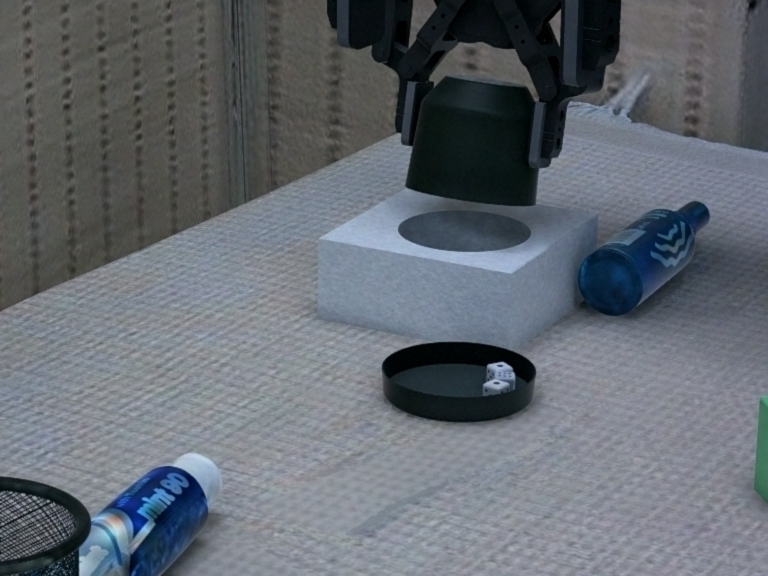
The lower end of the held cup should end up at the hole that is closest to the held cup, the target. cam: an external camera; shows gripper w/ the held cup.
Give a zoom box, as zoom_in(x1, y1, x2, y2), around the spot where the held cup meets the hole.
zoom_in(320, 10, 630, 320)
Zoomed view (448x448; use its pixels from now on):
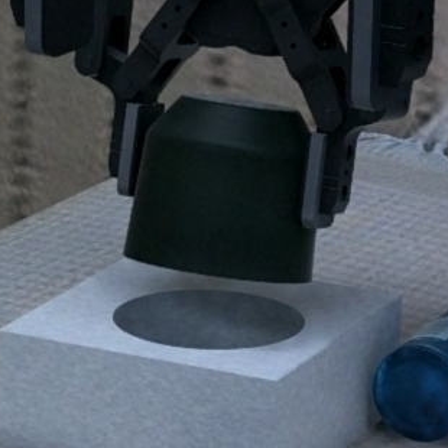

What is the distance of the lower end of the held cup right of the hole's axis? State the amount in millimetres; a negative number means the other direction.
2.7

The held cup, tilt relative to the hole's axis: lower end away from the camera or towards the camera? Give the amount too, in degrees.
Towards, 11 degrees

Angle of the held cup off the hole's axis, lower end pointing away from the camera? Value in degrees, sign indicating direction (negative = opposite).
-11
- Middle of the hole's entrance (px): (208, 319)
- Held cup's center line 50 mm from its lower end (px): (235, 143)

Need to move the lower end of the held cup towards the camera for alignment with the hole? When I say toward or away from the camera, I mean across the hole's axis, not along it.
No

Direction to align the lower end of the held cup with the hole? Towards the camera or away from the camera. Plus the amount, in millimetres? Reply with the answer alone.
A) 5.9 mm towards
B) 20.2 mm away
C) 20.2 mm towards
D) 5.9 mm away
D
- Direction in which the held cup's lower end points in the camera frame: [-0.14, 0.98, 0.14]
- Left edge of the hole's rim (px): (112, 315)
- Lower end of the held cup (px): (217, 267)
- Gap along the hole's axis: 23.7 mm

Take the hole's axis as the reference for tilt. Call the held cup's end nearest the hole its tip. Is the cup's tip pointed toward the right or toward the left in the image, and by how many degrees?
Toward the left, 6°

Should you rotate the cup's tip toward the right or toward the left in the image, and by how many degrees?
Toward the right, 6°
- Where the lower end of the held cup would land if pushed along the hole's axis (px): (215, 323)
